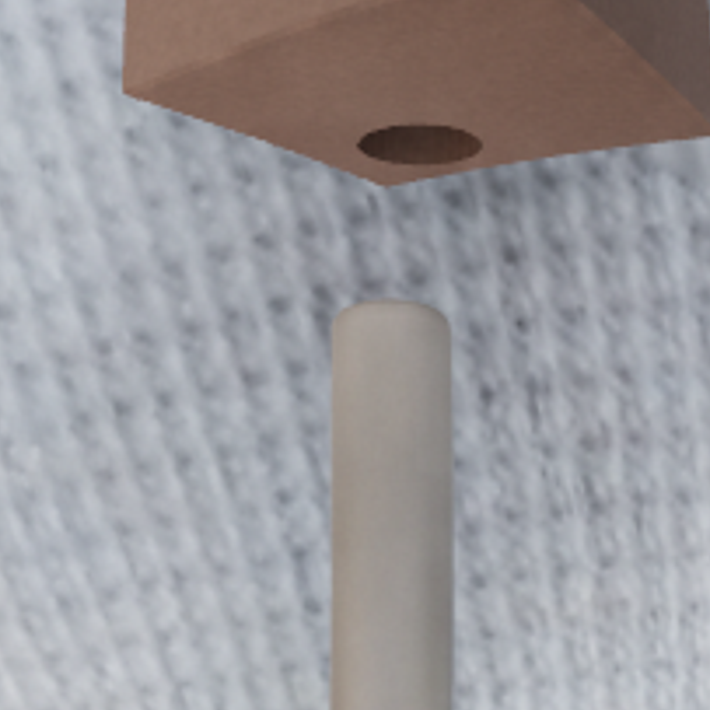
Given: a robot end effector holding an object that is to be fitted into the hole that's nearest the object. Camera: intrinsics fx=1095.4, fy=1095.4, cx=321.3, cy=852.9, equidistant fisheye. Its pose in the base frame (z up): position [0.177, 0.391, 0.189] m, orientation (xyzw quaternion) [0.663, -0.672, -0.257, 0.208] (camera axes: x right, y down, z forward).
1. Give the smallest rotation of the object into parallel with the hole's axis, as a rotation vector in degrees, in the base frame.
[0, -8, 0]
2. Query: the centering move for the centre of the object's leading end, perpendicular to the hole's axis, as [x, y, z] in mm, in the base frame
[-1.4, -4.3, -3.5]
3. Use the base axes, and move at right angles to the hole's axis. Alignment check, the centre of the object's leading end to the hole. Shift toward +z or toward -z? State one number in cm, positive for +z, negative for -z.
-0.35
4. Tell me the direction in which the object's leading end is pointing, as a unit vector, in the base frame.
[0.86, 0.00, -0.50]
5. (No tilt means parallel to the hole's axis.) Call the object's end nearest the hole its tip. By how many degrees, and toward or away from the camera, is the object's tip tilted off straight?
8 degrees, away from the camera.
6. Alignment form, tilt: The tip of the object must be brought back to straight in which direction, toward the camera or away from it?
The tip must be brought back 8° toward the camera.
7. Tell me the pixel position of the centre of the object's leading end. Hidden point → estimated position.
[390, 312]
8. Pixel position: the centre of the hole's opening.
[420, 145]
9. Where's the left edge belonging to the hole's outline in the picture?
[357, 146]
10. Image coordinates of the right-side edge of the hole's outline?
[483, 146]
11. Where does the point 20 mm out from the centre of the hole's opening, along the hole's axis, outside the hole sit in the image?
[423, 281]
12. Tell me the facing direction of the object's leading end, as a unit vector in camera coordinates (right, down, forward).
[0.00, -0.99, -0.14]
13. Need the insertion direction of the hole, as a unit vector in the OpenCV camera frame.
[-0.01, -0.96, -0.29]
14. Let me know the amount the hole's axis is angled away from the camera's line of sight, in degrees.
70
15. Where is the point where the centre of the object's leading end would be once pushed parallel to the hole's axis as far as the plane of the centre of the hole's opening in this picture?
[387, 136]
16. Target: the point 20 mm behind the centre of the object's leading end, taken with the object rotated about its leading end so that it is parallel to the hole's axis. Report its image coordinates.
[392, 461]
